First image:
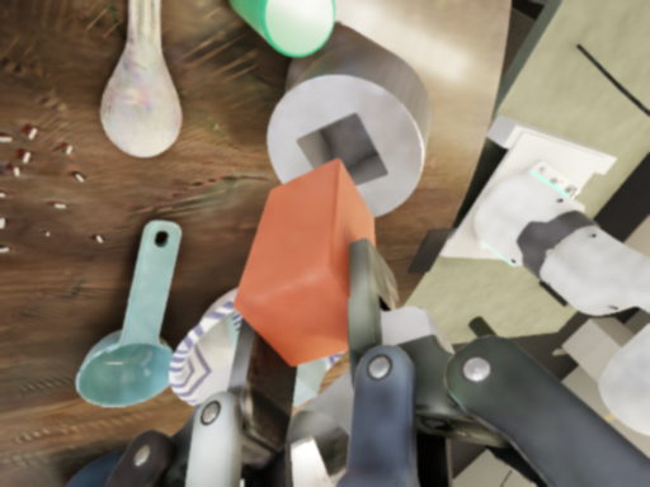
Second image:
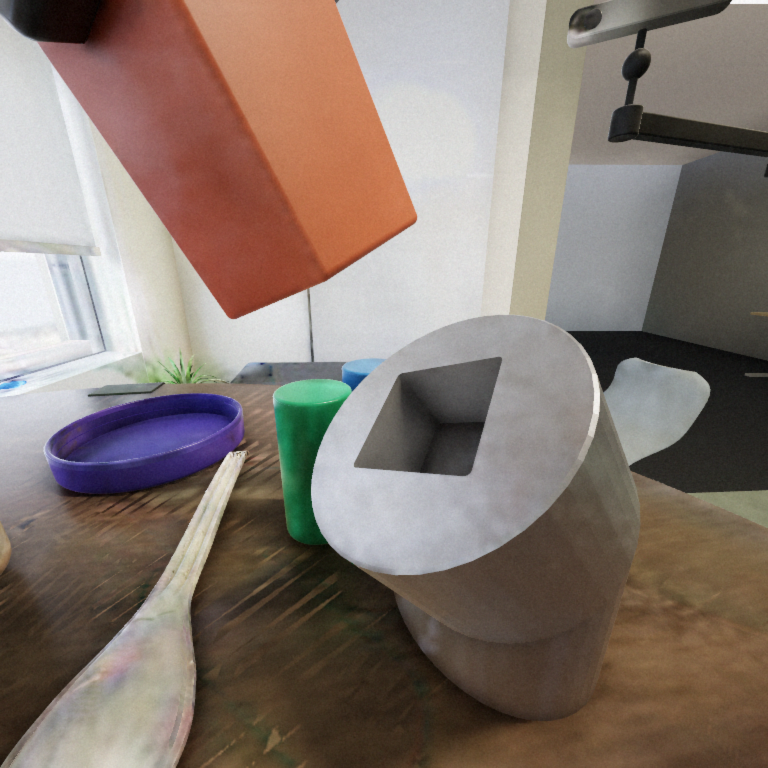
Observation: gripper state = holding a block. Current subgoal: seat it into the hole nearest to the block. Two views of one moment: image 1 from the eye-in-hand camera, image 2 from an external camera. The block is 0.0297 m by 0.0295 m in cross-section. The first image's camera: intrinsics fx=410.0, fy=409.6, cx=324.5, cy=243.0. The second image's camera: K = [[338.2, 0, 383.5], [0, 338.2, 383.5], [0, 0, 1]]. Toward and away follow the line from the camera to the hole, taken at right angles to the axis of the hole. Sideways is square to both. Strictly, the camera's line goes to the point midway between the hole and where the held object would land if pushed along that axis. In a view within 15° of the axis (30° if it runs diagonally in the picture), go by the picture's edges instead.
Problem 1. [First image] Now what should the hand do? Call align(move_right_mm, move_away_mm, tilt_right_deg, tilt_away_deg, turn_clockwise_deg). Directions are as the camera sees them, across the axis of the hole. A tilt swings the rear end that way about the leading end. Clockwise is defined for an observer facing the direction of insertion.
align(-1.0, 2.8, -9, 8, -1)
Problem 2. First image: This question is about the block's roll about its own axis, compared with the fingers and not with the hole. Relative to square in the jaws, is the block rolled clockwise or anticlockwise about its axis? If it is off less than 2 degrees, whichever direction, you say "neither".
neither
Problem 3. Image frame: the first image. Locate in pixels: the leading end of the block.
(323, 204)
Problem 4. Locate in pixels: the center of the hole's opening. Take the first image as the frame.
(342, 156)
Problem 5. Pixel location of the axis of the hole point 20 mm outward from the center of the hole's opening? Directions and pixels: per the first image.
(330, 180)
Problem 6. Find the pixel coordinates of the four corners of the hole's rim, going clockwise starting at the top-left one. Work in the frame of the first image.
(294, 139), (356, 111), (389, 174), (329, 195)
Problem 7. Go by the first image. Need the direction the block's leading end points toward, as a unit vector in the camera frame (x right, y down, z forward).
[0.07, -0.62, 0.78]
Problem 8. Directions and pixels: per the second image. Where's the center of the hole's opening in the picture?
(425, 412)
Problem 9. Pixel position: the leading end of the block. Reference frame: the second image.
(324, 271)
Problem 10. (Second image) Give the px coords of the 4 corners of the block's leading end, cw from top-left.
(228, 323), (323, 266), (422, 219), (326, 282)
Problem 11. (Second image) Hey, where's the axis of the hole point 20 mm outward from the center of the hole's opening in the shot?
(379, 354)
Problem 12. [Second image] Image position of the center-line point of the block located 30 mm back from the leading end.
(227, 89)
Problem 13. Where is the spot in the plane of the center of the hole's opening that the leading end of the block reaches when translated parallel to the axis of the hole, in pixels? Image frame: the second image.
(426, 404)
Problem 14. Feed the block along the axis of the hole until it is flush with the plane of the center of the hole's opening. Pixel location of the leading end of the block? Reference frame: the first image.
(346, 153)
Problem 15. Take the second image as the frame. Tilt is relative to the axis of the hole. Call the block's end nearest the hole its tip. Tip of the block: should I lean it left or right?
Right.
